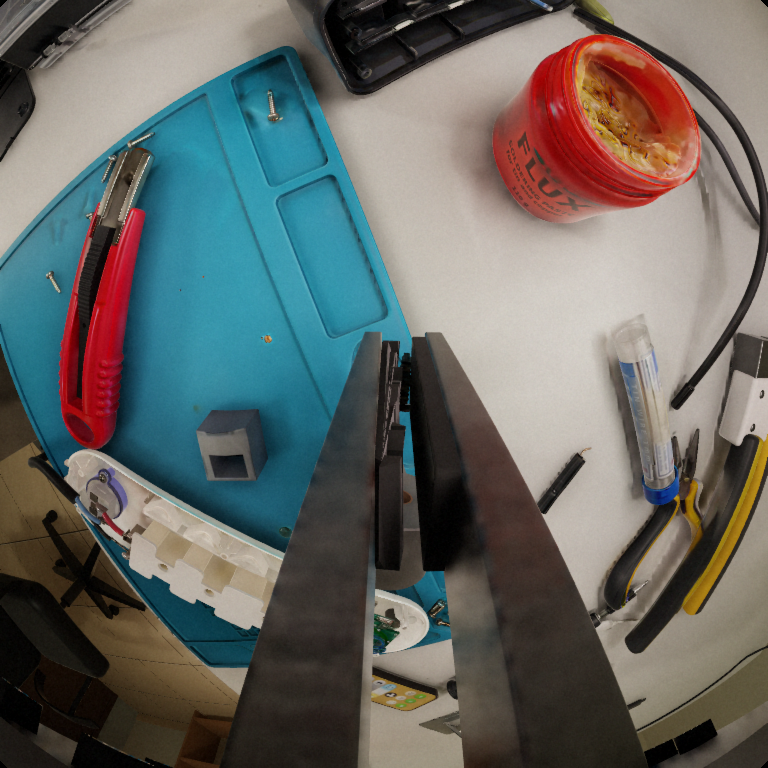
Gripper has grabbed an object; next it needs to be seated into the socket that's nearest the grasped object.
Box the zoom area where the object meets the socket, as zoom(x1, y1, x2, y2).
zoom(250, 300, 490, 540)
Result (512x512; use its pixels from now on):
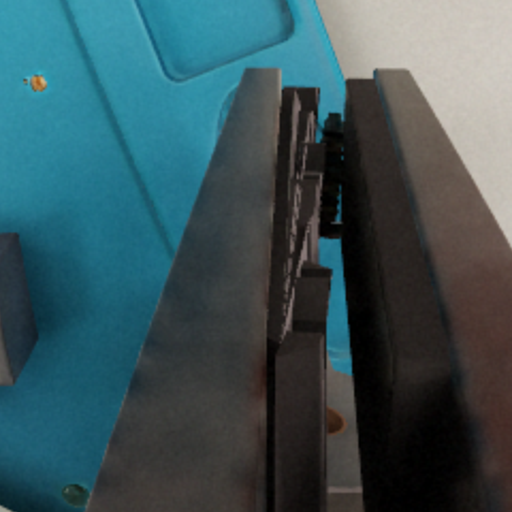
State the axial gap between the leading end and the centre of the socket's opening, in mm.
20.6 mm
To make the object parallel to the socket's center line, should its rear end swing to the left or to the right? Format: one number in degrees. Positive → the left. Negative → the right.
-6.9
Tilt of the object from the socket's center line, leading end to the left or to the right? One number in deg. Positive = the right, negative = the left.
6.9
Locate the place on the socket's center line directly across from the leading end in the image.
(357, 256)
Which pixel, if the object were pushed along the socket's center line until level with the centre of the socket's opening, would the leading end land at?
(285, 396)
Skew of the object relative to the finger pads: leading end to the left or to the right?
Left
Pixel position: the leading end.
(323, 238)
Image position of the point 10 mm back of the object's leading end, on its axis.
(334, 146)
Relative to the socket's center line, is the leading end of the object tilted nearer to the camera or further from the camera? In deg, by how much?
Nearer, 13.5°
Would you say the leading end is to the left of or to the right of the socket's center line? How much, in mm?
Left, 4.0 mm
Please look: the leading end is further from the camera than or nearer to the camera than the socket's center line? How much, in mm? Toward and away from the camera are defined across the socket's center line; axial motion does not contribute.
Further, 3.2 mm
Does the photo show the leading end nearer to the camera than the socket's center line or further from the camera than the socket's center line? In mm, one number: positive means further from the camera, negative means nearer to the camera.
3.2
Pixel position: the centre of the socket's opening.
(315, 418)
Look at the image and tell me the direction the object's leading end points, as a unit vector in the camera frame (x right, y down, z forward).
[-0.11, 0.99, 0.03]
